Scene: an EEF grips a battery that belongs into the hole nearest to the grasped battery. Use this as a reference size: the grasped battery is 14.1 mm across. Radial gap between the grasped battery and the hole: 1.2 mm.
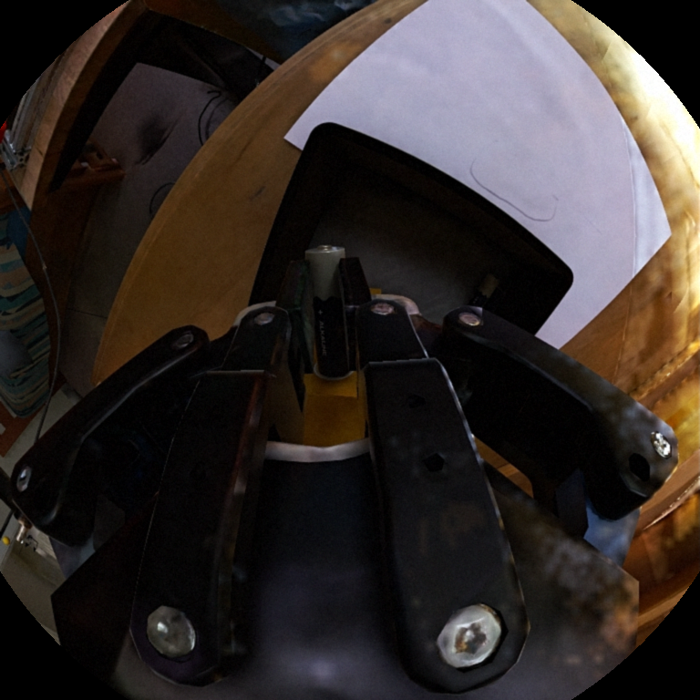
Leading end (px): (334, 369)
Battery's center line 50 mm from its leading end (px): (324, 246)
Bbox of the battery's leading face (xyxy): [318, 360, 351, 378]
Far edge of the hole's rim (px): (333, 356)
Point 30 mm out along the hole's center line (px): (329, 304)
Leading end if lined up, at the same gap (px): (333, 362)
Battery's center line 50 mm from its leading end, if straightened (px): (325, 249)
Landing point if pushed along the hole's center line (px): (335, 373)
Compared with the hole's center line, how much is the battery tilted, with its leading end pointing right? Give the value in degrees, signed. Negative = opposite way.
0
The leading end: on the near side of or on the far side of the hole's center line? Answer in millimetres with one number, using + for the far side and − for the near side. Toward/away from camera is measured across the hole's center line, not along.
-5
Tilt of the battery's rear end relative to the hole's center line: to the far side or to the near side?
Far side
